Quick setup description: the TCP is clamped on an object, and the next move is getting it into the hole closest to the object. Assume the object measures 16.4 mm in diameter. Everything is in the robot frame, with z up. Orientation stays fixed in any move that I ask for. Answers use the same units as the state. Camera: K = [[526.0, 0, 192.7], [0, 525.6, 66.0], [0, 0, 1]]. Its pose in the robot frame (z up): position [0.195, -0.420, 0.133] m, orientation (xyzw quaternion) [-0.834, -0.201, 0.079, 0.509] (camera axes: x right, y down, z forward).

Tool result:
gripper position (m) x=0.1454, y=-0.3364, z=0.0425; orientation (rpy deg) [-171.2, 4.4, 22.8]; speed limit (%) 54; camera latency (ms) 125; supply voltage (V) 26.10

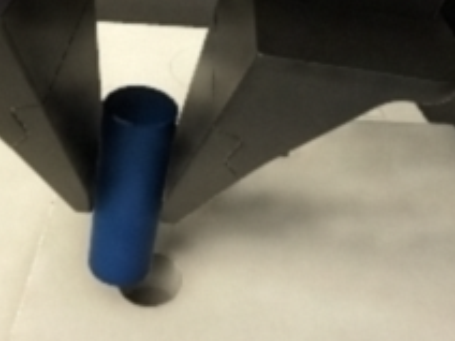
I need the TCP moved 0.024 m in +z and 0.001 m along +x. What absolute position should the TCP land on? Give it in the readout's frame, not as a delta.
x=0.1464, y=-0.3364, z=0.0665

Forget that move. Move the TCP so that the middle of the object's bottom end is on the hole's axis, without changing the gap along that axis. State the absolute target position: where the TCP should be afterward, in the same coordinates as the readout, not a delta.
x=0.1536, y=-0.3350, z=0.0425

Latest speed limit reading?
54%
